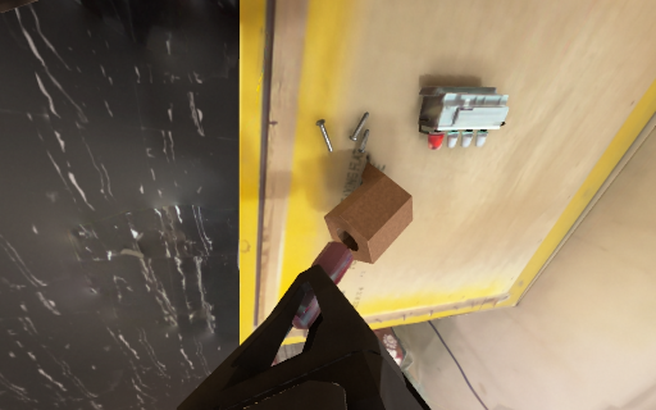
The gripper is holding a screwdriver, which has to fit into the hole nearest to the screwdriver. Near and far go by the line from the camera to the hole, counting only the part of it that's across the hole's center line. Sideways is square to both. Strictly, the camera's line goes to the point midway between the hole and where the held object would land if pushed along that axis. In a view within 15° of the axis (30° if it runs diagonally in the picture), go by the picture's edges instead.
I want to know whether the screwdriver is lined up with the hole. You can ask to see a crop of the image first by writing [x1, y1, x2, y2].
[250, 190, 380, 320]
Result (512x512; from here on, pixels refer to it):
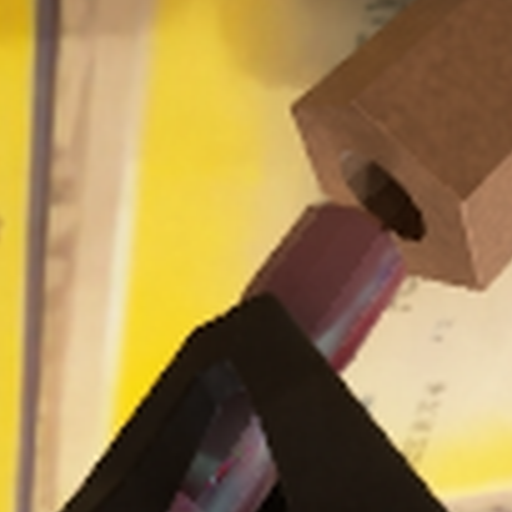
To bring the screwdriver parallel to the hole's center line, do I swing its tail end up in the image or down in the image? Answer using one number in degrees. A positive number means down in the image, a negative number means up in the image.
-9
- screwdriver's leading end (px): (365, 229)
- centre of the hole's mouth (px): (381, 196)
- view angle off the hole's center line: 68 deg
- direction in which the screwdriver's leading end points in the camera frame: [0.54, -0.61, 0.57]
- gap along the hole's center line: 9.4 mm
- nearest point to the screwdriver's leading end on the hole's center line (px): (346, 230)
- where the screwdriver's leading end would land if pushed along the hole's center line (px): (400, 194)
